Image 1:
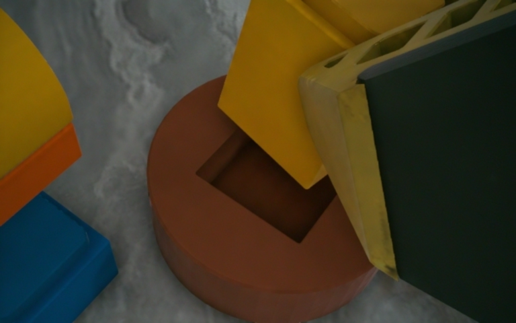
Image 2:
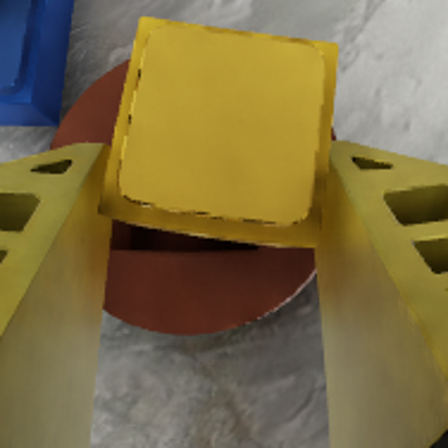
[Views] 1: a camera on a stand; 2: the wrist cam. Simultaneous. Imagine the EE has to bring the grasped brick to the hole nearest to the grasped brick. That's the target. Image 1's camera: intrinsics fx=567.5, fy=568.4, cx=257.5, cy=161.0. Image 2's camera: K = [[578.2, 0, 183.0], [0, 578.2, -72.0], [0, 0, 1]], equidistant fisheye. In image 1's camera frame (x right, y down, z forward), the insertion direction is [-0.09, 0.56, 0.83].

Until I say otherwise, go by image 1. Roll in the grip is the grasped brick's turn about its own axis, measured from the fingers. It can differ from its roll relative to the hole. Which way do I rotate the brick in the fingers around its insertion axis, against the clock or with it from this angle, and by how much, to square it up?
Against the clock, 9°
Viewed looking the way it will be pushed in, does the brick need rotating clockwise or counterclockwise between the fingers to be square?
counterclockwise
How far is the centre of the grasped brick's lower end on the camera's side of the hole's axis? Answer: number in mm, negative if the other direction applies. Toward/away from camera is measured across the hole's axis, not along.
-9.1
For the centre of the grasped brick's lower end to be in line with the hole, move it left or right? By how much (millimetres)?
left, 2.2 mm
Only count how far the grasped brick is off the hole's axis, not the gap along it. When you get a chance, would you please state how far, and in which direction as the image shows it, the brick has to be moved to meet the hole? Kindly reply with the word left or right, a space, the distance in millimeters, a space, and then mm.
left 2.2 mm
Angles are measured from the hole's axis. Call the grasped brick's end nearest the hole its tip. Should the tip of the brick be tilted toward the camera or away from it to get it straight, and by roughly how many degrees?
Away from the camera, 7°
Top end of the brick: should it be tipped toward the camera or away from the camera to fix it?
toward
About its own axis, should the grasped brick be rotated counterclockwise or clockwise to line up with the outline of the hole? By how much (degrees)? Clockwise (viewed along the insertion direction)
counterclockwise, 10 degrees
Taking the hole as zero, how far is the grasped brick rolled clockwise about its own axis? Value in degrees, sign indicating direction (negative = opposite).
10
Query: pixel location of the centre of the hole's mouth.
x=281, y=165
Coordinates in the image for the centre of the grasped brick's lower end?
x=300, y=120
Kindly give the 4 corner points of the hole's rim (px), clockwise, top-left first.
x=266, y=98, x=364, y=157, x=299, y=244, x=194, y=173
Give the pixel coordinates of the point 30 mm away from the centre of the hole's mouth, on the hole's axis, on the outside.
x=298, y=90
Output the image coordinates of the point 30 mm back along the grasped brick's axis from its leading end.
x=344, y=31
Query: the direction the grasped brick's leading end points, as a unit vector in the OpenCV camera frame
[-0.27, 0.61, 0.75]
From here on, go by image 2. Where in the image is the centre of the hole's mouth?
x=184, y=181
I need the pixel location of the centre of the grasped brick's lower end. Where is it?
x=219, y=164
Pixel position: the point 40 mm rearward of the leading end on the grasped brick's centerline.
x=224, y=126
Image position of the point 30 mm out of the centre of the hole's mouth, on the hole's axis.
x=148, y=146
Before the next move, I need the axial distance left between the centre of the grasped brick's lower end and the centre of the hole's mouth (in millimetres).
8.7 mm
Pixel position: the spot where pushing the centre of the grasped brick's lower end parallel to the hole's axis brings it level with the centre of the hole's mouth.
x=225, y=172
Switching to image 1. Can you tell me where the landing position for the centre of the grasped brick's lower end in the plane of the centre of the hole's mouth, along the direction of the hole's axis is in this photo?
x=295, y=140
